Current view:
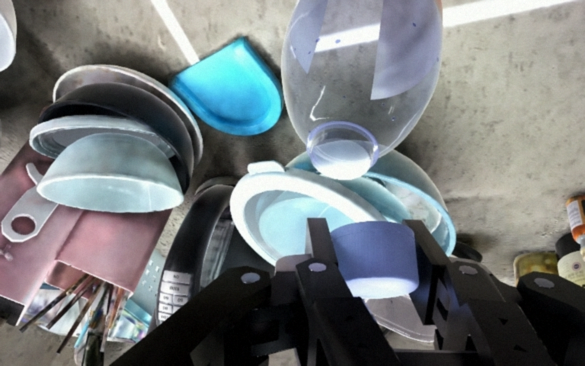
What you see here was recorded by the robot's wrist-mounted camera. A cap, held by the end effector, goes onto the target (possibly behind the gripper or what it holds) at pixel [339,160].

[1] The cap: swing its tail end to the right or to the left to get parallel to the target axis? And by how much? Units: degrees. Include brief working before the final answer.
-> Leading end at (370, 236)
10 mm back along its center line: (372, 264)
If it were straight, that would be at (367, 261)
The difference has a component of 5.8 px to the right
At about 3.0 px/mm, that's 5.8 / 3.0 = 1.9 mm
Its tail end leans asin(1.9 / 10) = 11° that way, so its leading end points to the left
=> 11 degrees left
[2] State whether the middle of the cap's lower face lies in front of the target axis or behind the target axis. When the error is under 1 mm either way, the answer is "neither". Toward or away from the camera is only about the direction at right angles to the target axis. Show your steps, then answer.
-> Leading end at (370, 236), target at (339, 160)
Gap along the axis ≈ 36.3 mm
Pushed straight on, it lands at (378, 161)
Its miss has a component of 4.3 px toward the viewer
Scale that way ≈ 1.67 px/mm
Offset = 4.3 / 1.67 = 2.6 mm
=> In front
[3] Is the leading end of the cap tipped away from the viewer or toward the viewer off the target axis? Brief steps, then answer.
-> Leading end at (370, 236)
10 mm back along its center line: (372, 264)
If it were straight, that would be at (367, 261)
The difference has a component of 3.1 px away from the viewer
At about 1.5 px/mm, that's 3.1 / 1.5 = 2.1 mm
Its tail end leans asin(2.1 / 10) = 12° that way, so its leading end points toward the viewer
=> Toward
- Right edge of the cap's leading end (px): (413, 236)
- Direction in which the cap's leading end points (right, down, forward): [0.01, -0.89, 0.46]
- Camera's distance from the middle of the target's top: 18.5 cm
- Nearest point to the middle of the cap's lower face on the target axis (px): (325, 233)
